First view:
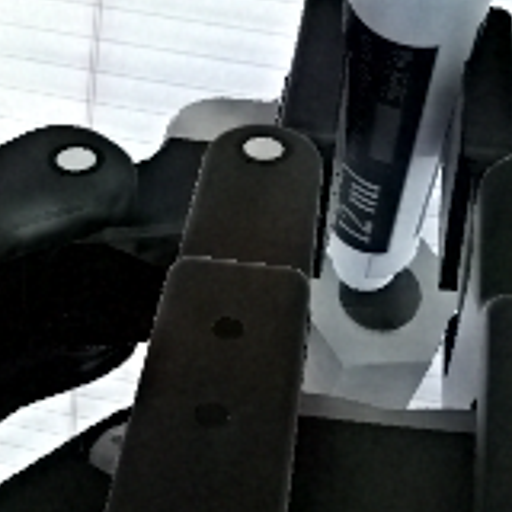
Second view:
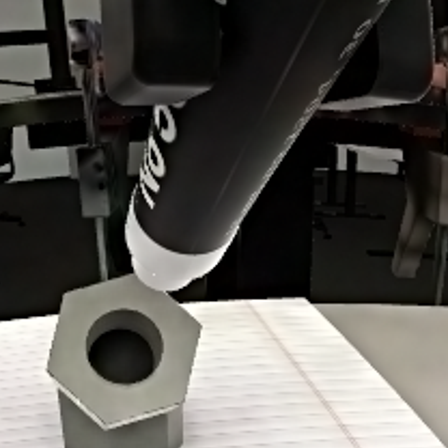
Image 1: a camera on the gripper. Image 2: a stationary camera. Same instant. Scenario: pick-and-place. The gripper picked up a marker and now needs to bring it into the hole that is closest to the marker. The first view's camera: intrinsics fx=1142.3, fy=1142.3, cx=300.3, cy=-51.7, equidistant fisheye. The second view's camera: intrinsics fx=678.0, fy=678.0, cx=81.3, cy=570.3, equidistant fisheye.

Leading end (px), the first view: [365, 260]
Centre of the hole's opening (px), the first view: [380, 293]
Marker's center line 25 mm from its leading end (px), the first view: [377, 205]
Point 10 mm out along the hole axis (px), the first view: [387, 272]
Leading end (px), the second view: [164, 261]
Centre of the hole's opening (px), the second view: [124, 346]
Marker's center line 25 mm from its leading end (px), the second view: [188, 203]
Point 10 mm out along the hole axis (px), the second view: [126, 339]
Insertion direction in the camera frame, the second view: [0.03, -0.18, 0.98]
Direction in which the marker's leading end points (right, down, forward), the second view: [-0.03, -0.07, 1.00]
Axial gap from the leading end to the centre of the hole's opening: 34.0 mm
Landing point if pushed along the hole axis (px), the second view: [151, 300]
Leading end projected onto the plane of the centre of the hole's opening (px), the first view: [340, 332]
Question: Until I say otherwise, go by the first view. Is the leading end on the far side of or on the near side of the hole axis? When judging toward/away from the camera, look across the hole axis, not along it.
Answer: Near side
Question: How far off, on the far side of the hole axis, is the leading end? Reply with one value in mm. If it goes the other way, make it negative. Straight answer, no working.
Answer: -11.9
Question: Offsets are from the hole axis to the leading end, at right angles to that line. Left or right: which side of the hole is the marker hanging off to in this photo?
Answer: left
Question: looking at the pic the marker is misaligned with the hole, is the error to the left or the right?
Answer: to the left
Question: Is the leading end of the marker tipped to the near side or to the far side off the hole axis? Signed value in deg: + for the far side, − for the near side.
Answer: 6.5
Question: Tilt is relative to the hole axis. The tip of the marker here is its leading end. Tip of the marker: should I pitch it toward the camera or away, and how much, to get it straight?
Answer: Toward, 6.5°
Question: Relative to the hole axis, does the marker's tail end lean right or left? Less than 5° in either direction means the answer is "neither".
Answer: neither
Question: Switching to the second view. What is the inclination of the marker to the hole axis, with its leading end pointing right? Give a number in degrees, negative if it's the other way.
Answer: -3.4
